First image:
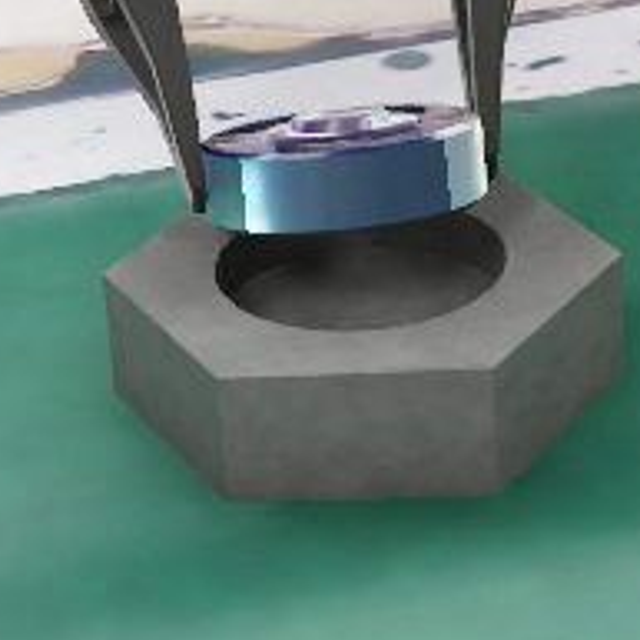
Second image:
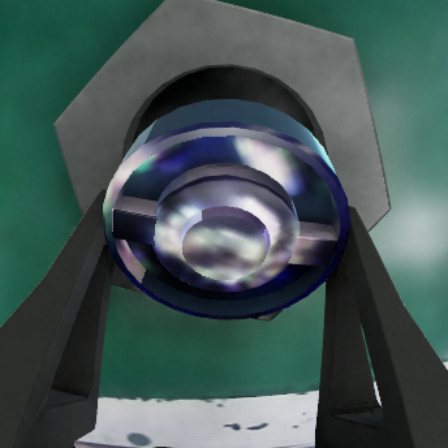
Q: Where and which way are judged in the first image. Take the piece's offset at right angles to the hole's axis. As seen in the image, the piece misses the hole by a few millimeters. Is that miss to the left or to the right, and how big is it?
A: To the left, 2 mm

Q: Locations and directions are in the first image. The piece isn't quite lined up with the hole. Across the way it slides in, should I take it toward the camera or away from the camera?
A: toward

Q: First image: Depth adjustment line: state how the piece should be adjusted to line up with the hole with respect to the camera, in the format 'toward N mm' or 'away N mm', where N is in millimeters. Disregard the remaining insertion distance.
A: toward 7 mm

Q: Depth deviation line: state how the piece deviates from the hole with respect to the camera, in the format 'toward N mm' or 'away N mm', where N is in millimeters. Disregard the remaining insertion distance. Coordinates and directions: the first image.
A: away 7 mm

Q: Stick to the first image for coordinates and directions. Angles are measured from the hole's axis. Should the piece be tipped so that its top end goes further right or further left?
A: right

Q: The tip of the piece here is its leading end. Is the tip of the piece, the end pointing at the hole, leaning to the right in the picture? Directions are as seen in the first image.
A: Yes

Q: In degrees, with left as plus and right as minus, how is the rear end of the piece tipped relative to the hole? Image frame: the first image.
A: +2°

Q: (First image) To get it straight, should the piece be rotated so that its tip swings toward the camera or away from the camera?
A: Away from the camera

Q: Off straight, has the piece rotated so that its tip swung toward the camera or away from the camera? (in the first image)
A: Toward the camera
